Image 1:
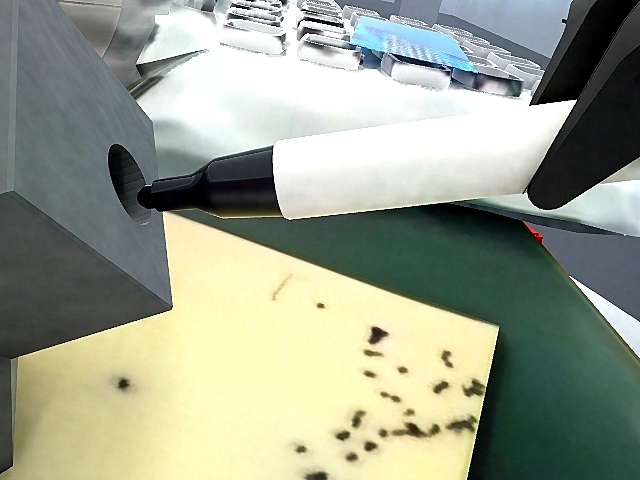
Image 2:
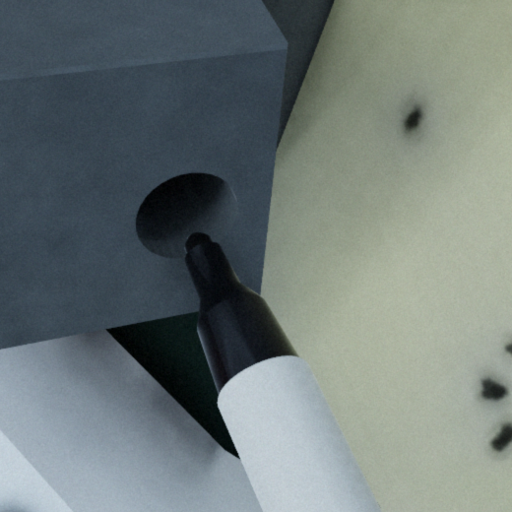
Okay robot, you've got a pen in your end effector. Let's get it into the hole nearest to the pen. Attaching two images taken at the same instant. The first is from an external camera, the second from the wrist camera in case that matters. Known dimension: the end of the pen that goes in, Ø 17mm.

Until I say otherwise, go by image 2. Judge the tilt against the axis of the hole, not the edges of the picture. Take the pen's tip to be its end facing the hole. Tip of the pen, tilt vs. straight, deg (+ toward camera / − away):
11°
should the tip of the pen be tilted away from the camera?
yes
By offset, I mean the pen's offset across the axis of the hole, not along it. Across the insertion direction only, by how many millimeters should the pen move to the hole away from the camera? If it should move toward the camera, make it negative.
-3.6 mm
